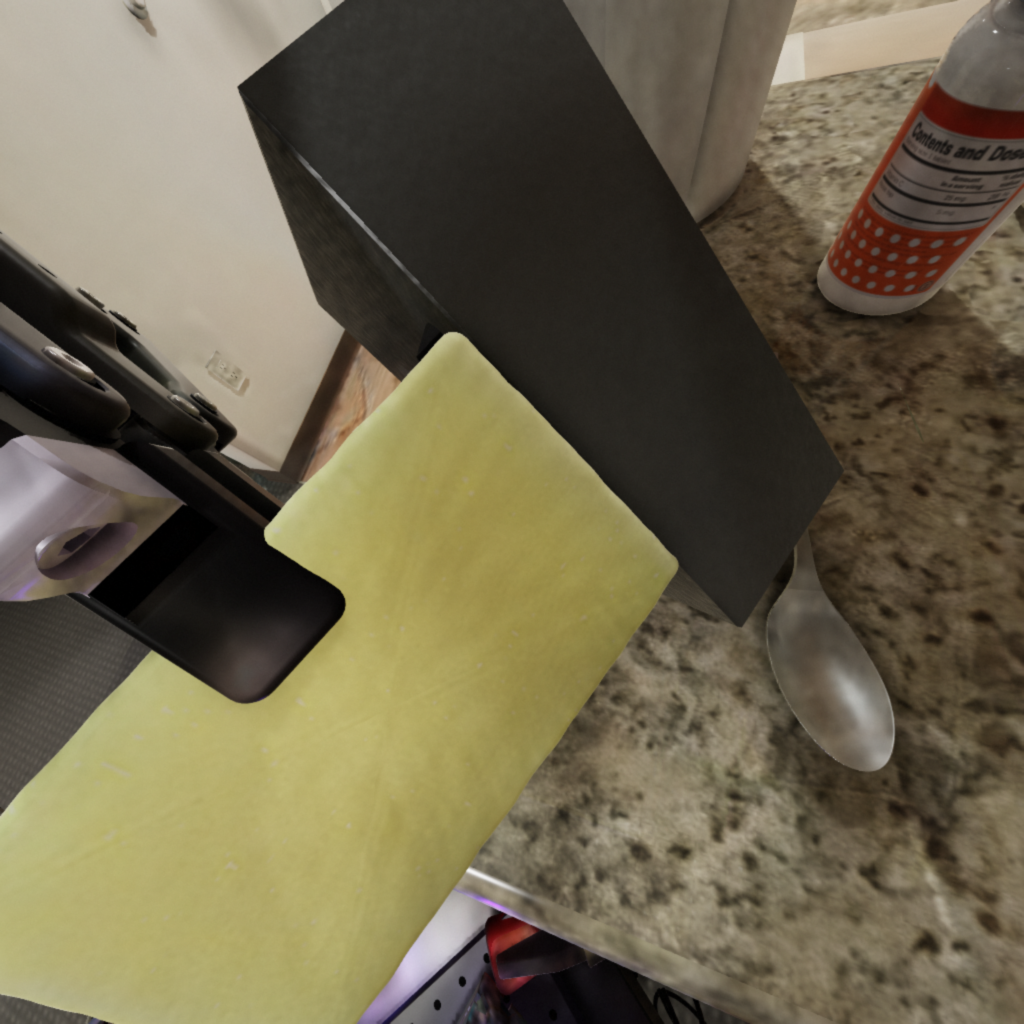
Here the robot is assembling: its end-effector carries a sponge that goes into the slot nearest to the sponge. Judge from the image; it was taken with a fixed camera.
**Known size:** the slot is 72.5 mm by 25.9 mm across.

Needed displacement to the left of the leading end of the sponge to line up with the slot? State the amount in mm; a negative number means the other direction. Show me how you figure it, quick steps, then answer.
Leading end at (564, 461), slot at (529, 450)
Gap along the axis ≈ 1.1 mm
Pushed straight in, it lands at (567, 457)
Its miss has a component of 33.6 px to the right
Scale that way ≈ 4.11 px/mm
Offset = 33.6 / 4.11 = 8.2 mm
=> 8.2
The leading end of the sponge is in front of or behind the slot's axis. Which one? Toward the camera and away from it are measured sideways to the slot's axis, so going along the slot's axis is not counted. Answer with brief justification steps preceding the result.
Leading end at (564, 461), slot at (529, 450)
Gap along the axis ≈ 1.1 mm
Pushed straight in, it lands at (567, 457)
Its miss has a component of 18.4 px toward the viewer
Scale that way ≈ 1.37 px/mm
Offset = 18.4 / 1.37 = 13.4 mm
=> in front
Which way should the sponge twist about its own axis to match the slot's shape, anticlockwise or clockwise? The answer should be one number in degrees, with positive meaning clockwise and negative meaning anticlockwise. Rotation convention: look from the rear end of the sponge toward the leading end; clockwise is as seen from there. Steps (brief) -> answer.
Across its leading end, its midline runs from (449, 344) to (653, 552)
Matched to the slot, that would run from (450, 342) to (650, 551)
So it's rolled about 2° anticlockwise
=> 2
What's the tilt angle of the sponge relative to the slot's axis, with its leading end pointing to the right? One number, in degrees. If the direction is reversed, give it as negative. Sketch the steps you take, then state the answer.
Leading end at (564, 461)
50 mm back along its center line: (416, 643)
If it were straight, that would be at (416, 643)
The difference has a component of 0.4 px to the left
At about 4.89 px/mm, that's 0.4 / 4.89 = 0.1 mm
Its rear end leans asin(0.1 / 50) = 0° that way
=> 0
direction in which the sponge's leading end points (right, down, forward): [0.63, -0.77, 0.15]
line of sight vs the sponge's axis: 70°
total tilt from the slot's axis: 0°
